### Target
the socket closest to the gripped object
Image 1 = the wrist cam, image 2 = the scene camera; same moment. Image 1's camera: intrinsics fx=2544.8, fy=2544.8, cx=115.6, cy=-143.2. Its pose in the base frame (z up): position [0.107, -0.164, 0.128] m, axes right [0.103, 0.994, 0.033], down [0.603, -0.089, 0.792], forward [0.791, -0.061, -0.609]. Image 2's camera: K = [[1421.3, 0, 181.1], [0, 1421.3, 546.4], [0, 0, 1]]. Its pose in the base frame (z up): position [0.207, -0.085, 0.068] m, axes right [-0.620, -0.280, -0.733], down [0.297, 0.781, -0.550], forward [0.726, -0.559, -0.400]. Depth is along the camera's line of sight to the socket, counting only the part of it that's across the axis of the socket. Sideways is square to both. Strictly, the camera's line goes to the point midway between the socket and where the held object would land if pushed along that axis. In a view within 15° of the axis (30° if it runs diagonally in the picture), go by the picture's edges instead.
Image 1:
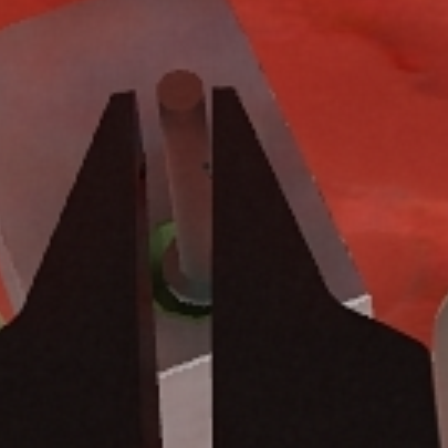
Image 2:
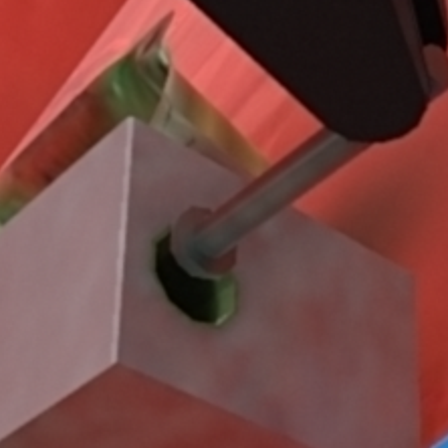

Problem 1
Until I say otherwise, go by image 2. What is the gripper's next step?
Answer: Move the gripped object 1.9 mm toward the bottom of the picture and 1.5 mm to the far side. Then slide it straight in.
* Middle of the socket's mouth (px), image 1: [195, 266]
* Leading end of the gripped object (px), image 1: [203, 277]
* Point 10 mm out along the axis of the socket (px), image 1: [185, 204]
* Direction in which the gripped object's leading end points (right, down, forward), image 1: [0.08, 0.59, 0.81]
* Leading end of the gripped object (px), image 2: [190, 253]
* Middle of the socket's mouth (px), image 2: [195, 277]
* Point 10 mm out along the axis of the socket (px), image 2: [272, 223]
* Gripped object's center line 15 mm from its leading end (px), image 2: [308, 164]
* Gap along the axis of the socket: 2.4 mm
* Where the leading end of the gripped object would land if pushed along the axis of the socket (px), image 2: [173, 265]
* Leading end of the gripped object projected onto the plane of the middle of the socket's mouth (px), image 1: [205, 291]
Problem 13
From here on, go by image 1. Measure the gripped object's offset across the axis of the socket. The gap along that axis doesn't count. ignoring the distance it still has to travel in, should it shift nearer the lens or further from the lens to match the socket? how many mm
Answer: further from the lens, 2.4 mm
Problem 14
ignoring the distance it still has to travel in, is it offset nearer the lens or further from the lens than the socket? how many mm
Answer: nearer the lens, 2.4 mm
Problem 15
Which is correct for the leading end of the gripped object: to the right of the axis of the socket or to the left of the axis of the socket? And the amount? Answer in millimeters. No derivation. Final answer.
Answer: 0.5 mm right
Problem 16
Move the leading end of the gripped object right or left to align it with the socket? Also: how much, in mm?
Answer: 0.5 mm left
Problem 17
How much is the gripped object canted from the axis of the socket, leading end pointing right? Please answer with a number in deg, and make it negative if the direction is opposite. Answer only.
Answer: -1
